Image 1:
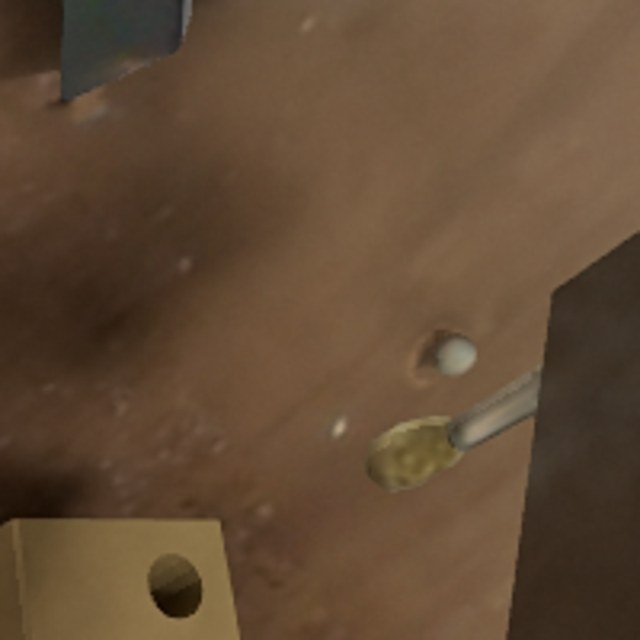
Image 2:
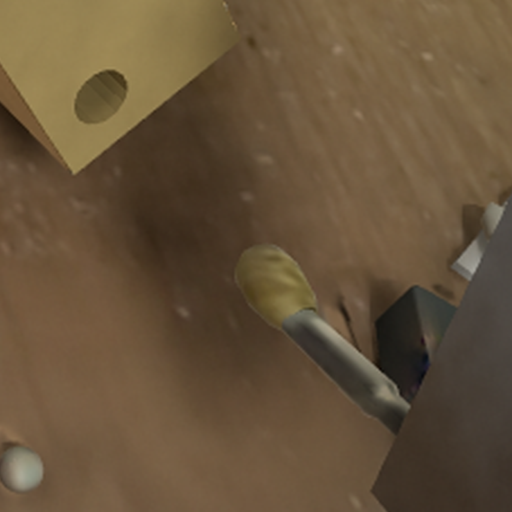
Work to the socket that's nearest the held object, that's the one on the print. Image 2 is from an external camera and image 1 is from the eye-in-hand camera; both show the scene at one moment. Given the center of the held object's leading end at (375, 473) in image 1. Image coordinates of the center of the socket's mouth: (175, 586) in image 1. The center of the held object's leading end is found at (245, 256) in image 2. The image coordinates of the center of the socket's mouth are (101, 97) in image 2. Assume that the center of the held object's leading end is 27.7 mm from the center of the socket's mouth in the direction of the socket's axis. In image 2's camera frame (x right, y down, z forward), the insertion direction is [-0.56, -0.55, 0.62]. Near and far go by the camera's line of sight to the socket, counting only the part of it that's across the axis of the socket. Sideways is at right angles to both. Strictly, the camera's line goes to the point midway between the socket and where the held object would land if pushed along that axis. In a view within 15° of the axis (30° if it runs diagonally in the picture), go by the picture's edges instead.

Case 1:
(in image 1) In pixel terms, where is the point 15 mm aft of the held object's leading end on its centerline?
(489, 406)

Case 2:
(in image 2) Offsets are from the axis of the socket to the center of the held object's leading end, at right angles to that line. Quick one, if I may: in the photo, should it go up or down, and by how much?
Up, 1.6 mm

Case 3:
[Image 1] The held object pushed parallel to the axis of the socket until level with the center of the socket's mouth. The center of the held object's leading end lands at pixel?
(187, 581)

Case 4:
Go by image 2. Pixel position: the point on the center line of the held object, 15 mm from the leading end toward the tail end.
(345, 352)

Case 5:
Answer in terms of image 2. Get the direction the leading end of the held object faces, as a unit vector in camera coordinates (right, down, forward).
[-0.56, -0.55, 0.62]

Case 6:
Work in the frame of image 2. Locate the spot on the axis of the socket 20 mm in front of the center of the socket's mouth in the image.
(209, 199)

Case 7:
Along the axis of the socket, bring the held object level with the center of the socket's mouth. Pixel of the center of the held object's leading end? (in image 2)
(91, 108)

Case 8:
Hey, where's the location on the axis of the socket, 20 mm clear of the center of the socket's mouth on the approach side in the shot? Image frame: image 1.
(309, 508)

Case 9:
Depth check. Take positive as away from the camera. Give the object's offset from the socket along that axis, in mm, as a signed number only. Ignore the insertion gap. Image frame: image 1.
+1.6
